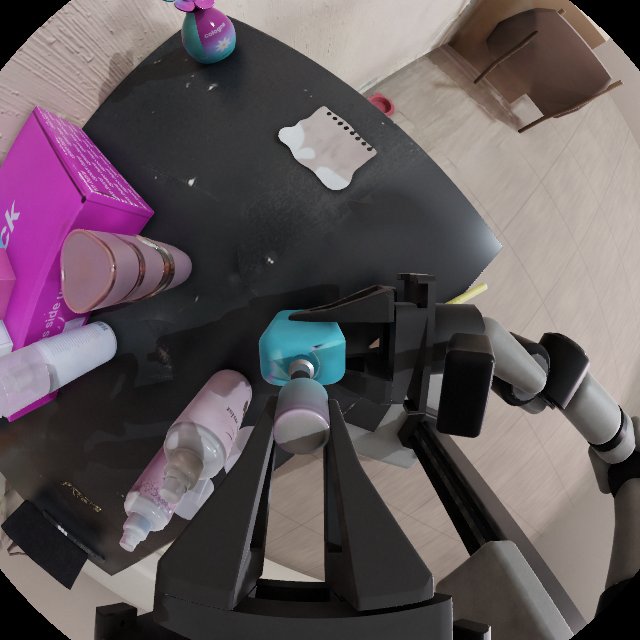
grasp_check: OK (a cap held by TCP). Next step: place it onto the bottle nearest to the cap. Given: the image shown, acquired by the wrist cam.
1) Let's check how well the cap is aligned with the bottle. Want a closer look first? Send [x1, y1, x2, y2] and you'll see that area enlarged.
[230, 350, 350, 470]
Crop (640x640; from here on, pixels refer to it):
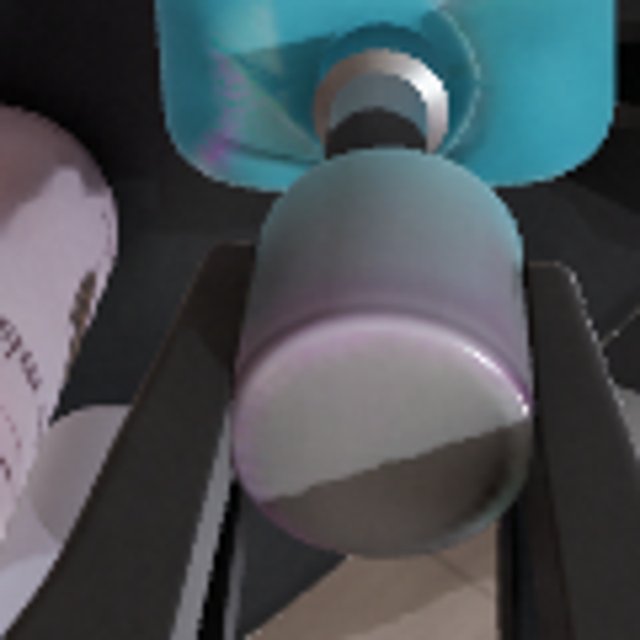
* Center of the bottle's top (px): (377, 156)
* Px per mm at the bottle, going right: 10.5
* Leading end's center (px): (390, 265)
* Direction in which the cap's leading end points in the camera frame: [-0.02, -0.25, 0.97]

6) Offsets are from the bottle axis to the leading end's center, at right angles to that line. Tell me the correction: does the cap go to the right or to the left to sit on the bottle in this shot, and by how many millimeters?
To the left, 1.6 millimeters

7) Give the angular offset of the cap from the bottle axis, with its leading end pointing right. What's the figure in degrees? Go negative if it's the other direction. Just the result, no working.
0.6
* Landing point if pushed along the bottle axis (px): (394, 149)
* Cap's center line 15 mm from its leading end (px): (383, 371)

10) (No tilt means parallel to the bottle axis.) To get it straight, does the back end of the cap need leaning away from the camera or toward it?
Toward the camera

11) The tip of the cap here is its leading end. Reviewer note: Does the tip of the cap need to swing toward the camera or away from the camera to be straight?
The tip needs to swing 3.7° away from the camera.

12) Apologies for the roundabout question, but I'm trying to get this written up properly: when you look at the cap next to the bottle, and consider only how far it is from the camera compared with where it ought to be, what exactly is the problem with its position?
It's too close to the camera

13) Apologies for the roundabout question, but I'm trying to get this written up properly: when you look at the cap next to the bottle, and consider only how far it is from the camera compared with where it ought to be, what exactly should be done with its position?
Move it farther from the camera
